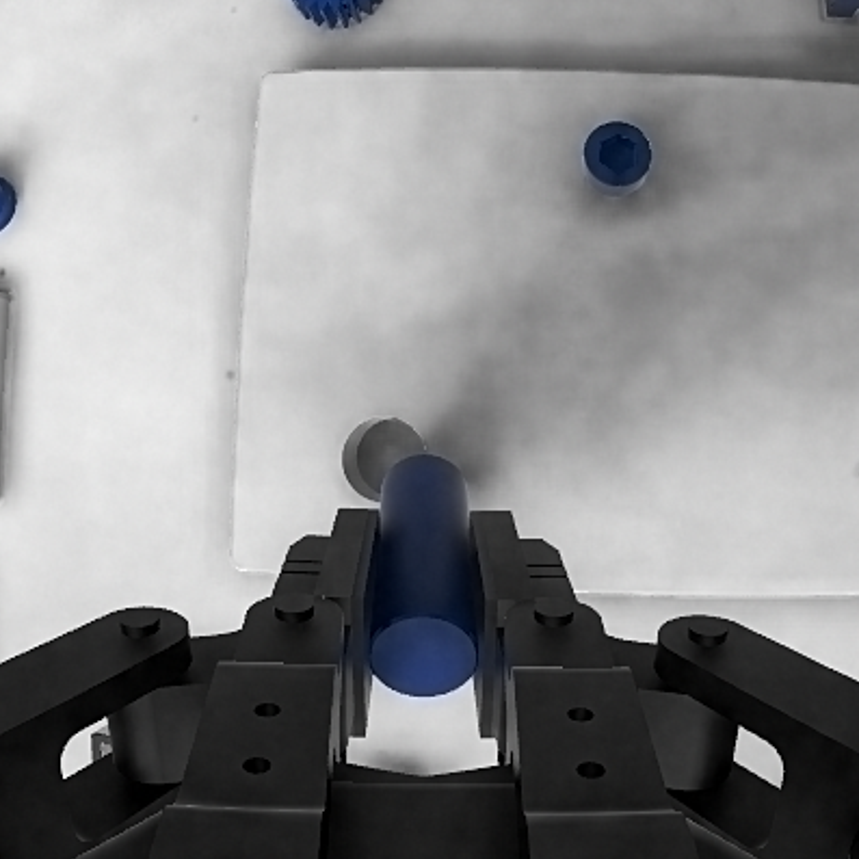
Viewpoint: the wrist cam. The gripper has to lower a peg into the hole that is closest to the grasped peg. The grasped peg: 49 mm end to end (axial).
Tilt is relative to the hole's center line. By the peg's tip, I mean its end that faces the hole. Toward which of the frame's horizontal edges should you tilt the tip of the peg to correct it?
Toward the bottom edge

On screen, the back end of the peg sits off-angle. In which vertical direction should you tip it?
Up

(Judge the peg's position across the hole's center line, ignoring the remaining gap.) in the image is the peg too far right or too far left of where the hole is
too far right

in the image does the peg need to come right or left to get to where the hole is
left

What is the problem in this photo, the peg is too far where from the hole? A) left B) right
B

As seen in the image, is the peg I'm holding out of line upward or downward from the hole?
downward

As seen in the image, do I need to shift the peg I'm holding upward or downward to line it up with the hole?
upward

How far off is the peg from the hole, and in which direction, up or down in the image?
5.7 mm down

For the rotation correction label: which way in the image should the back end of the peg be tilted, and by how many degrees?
Left, 6.6°

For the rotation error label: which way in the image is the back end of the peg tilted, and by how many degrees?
Right, 6.6°
